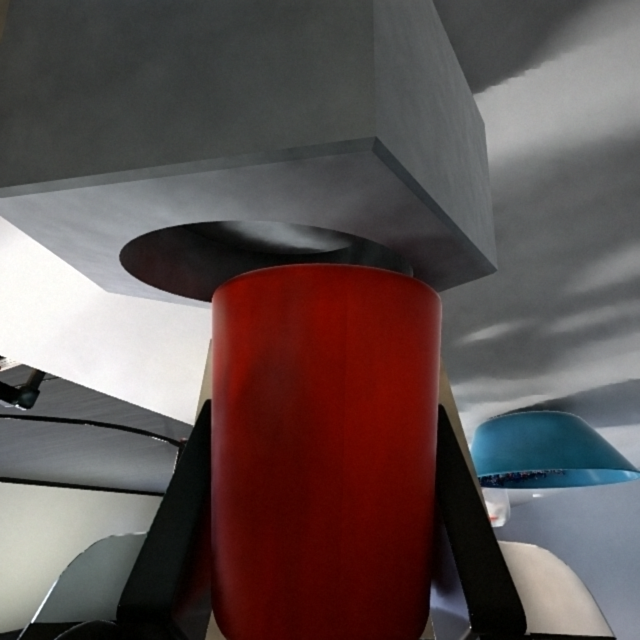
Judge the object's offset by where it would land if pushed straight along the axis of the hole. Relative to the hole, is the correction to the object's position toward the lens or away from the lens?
Toward the lens
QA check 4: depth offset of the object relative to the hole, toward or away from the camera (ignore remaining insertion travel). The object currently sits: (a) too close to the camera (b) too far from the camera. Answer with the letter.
b
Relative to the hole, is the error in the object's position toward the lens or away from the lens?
Away from the lens
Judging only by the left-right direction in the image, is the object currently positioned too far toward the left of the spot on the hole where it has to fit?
No
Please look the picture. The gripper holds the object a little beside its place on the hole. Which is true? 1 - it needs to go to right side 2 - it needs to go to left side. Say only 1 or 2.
2
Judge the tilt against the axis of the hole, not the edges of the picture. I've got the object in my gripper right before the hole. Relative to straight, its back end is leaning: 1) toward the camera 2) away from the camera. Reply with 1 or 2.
1
